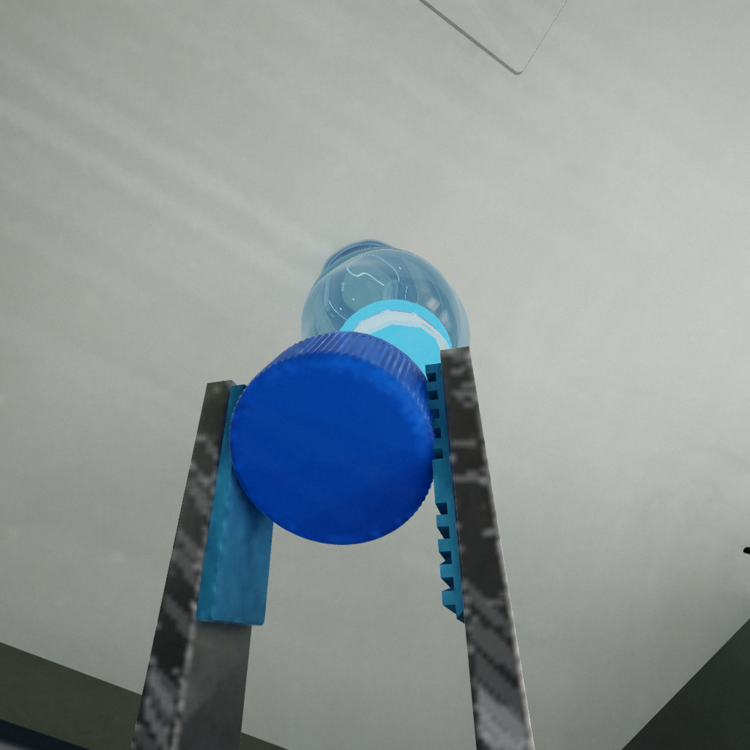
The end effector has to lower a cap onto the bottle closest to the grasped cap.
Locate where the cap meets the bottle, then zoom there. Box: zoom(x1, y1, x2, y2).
zoom(160, 140, 590, 570)
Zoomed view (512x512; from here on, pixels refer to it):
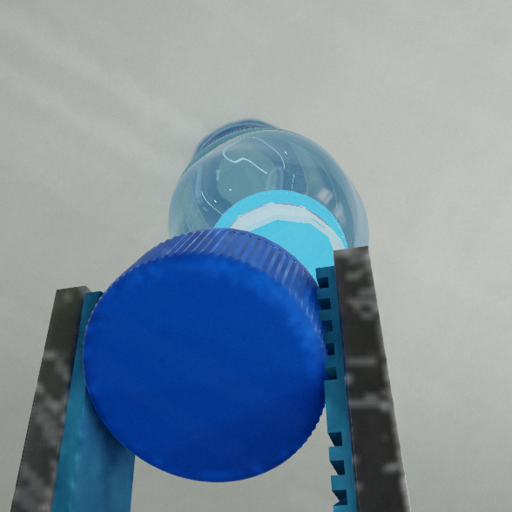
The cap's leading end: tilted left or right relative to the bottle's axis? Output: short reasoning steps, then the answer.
Leading end at (225, 329)
20 mm back along its center line: (199, 377)
If it were straight, that would be at (226, 376)
The difference has a component of 27.1 px left
At about 6.25 px/mm, that's 27.1 / 6.25 = 4.3 mm
Its tail end leans asin(4.3 / 20) = 12° that way, so its leading end points right
=> Right
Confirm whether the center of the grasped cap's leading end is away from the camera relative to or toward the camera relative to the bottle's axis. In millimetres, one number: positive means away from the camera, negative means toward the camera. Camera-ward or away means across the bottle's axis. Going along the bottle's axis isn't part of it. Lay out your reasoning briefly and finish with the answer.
Leading end at (225, 329), bottle at (284, 283)
Gap along the axis ≈ 36.4 mm
Pushed straight on, it lands at (223, 275)
Its miss has a component of 20.1 px toward the camera
Scale that way ≈ 3.77 px/mm
Offset = 20.1 / 3.77 = 5.3 mm
=> -5.3
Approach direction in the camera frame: [-0.06, -0.29, 0.95]
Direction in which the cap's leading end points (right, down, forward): [0.16, -0.31, 0.94]
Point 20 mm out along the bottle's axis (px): (294, 310)
